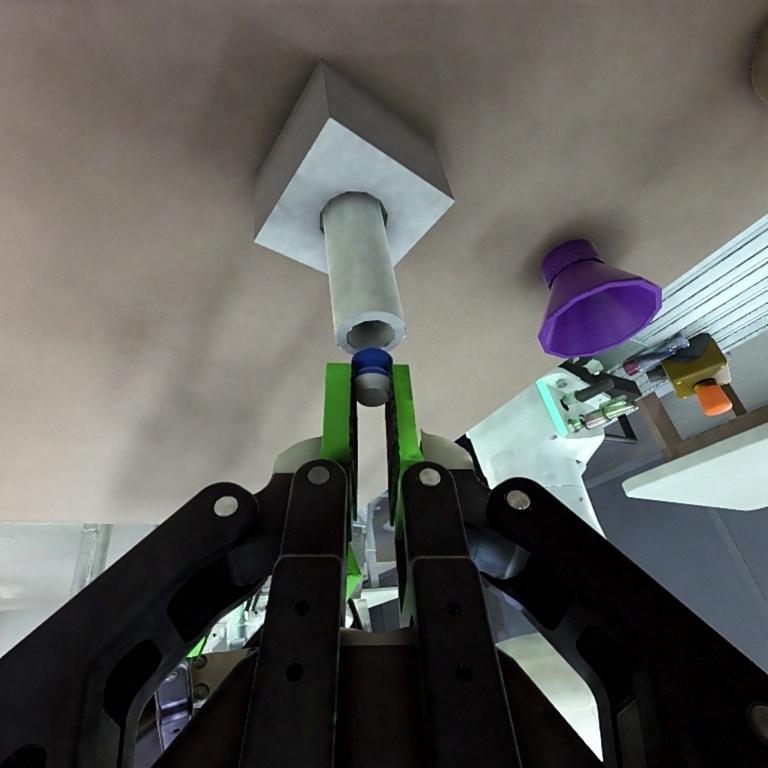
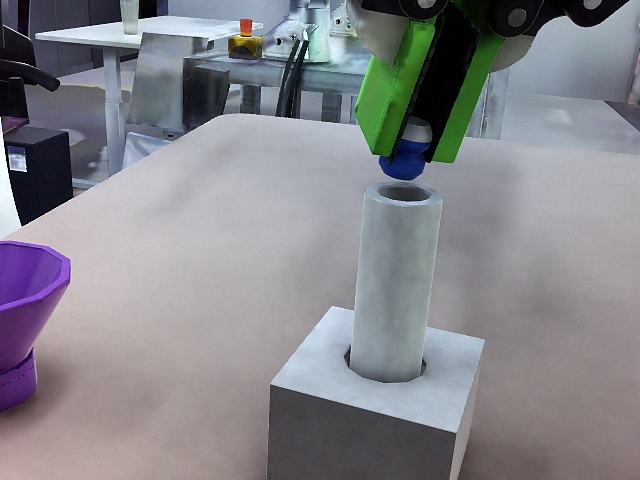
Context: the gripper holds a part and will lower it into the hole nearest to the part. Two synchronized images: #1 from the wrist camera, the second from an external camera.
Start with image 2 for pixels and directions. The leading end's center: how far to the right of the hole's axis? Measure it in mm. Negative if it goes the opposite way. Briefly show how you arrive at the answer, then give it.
Leading end at [398, 174], hole at [403, 192]
Gap along the axis ≈ 4.0 mm
Pushed straight in, it lands at [397, 187]
Its miss has a component of 6.9 px to the left
Scale that way ≈ 3.54 px/mm
Offset = 6.9 / 3.54 = 1.9 mm
=> -1.9
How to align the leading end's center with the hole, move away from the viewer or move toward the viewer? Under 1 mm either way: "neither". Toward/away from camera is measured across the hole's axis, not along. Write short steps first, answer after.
Image 2: leading end at [398, 174], hole at [403, 192]
Image 1: leading end at [372, 356], hole at [371, 336]
Let g be the gap along the axis, d the offset away from image 2's camera, and s the offset to the right in image 2
s ≈ -2.0 mm
In image 2 it looks 5.2 mm out along the axis: 0.95 g + 0.3 d = 5.2
In image 1 it looks -0.6 mm across the axis (right is positive): -0.49 d - 0.87 s = -0.6
Solving: g = 4.0 mm, d = 4.8 mm
=> toward
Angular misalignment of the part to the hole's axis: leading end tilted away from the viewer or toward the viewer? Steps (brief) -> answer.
If it were straight, the part would be seen about 74° from end-on
It's seen about 72° from end-on
Its tail end leans 74 - 72 = 2° toward the viewer, so its leading end points away from the viewer
=> away
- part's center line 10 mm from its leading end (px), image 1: [372, 381]
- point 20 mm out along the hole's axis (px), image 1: [379, 391]
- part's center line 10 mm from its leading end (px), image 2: [407, 140]
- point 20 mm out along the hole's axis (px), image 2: [411, 122]
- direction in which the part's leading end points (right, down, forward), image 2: [-0.20, 0.88, 0.42]
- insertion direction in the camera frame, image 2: [-0.06, 0.93, 0.37]
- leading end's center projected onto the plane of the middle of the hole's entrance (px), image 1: [370, 346]
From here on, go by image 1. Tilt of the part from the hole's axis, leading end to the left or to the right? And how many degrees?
6° right
